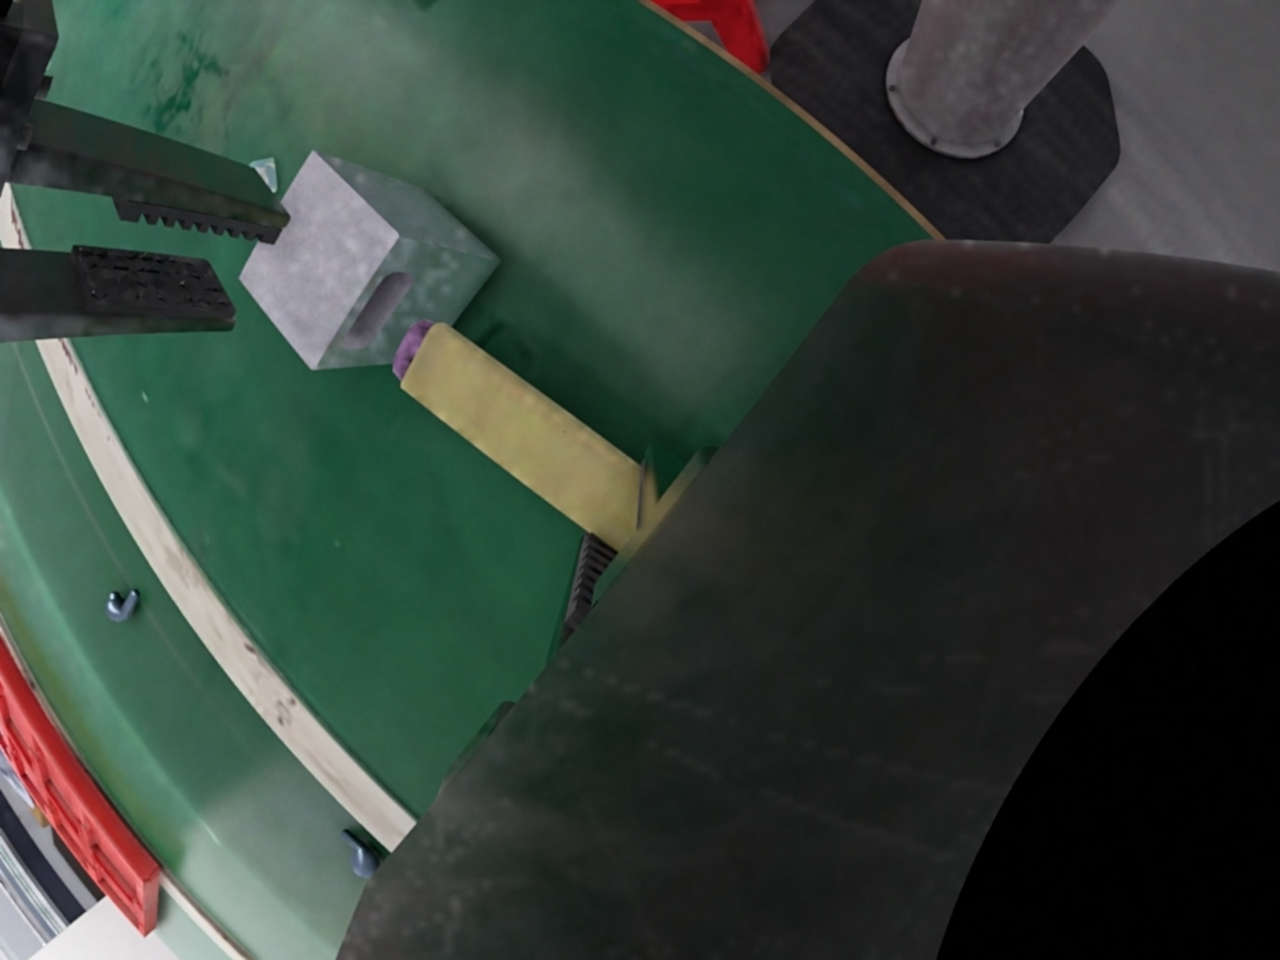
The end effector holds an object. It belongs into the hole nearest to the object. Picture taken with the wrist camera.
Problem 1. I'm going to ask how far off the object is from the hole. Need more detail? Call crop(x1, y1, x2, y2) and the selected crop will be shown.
crop(210, 140, 640, 570)
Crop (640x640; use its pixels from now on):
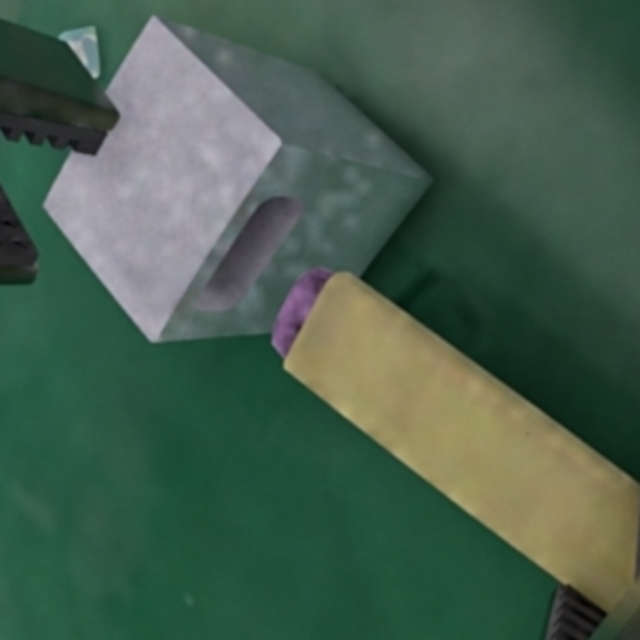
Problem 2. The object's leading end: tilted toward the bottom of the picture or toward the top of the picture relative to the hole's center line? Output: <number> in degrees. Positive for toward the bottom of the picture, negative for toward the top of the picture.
8
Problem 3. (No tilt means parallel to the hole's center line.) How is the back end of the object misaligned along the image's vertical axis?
Tilted up
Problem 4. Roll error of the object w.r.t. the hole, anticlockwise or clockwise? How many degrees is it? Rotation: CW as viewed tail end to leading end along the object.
0°
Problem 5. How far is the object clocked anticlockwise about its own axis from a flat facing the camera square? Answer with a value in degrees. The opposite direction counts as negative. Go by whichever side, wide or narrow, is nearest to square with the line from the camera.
21
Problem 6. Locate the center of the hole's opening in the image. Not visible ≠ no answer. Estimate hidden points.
(249, 255)
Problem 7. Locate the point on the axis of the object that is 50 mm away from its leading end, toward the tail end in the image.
(523, 476)
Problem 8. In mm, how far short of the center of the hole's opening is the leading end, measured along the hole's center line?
11.5 mm
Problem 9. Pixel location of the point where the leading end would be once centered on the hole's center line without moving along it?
(289, 297)
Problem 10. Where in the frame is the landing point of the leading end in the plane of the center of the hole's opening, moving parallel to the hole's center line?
(252, 259)
